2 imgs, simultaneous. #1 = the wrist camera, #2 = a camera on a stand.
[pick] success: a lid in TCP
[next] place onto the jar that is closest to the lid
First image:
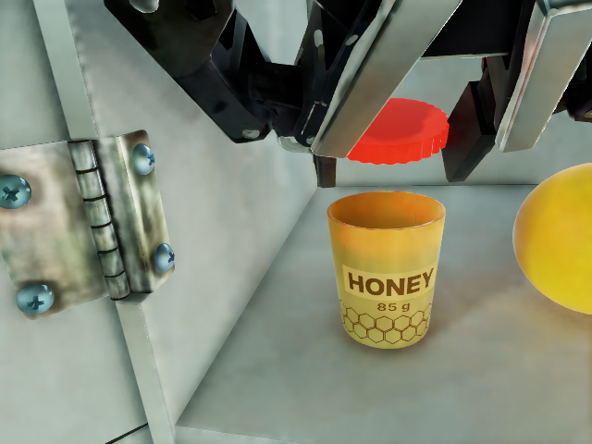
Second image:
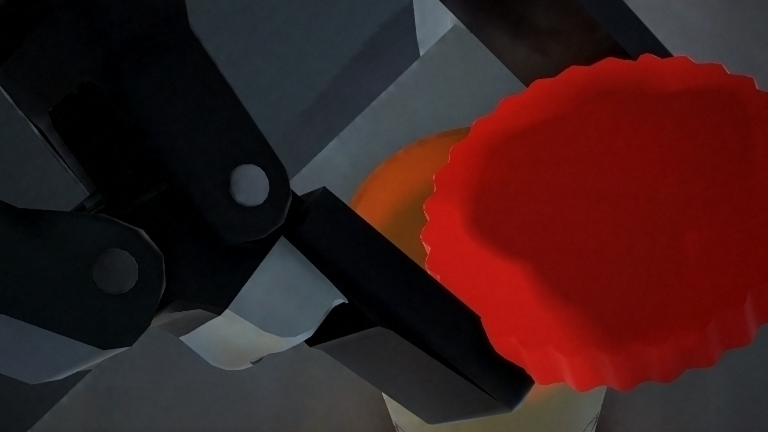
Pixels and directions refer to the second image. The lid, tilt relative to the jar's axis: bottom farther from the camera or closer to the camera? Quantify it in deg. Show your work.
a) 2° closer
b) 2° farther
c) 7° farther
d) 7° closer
If it were straight, the lid would be seen about 34° from end-on
It's seen about 41° from end-on
Its tail end leans 41 - 34 = 7° farther from the camera, so its bottom points closer to the camera
Answer: d
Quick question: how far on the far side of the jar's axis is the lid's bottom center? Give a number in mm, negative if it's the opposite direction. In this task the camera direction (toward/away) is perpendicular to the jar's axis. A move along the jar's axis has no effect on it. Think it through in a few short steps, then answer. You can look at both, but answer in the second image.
The second image: bottom at [622, 230], jar at [487, 243]
The first image: bottom at [384, 136], jar at [384, 208]
Let g be the gap along the axis, d the offset away from the second image's camera, and s the offset to the right in the second image
s ≈ 18.5 mm
In the second image it looks 0.8 mm out along the axis: 0.55 g + 0.83 d - 0.07 s = 0.8
In the first image it looks 29.9 mm out along the axis: 0.94 g - 0.19 d + 0.28 s = 29.9
Solving: g = 23.6 mm, d = -13.1 mm
Answer: -13.1
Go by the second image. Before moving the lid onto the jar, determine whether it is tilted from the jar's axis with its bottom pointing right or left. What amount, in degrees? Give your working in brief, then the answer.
Bottom at [622, 230]
10 mm back along its center line: [606, 180]
If it were straight, that would be at [626, 186]
The difference has a component of 19.4 px left
At about 8.16 px/mm, that's 19.4 / 8.16 = 2.4 mm
Its tail end leans asin(2.4 / 10) = 14° that way, so its bottom points right
Answer: Right, 14°
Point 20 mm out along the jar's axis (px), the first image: [384, 157]
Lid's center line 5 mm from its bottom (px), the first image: [385, 125]
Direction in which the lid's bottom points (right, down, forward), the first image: [0.08, 0.80, 0.59]
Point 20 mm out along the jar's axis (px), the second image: [483, 164]
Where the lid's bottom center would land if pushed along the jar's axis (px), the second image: [614, 322]
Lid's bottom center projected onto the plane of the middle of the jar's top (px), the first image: [384, 190]
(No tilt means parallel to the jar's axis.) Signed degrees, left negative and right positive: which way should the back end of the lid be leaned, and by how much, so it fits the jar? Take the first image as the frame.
-2°
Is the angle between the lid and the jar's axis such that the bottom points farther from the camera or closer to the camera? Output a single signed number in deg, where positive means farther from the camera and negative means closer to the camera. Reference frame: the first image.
15
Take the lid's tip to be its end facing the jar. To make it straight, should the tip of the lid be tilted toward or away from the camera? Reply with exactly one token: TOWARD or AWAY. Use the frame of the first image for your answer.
TOWARD
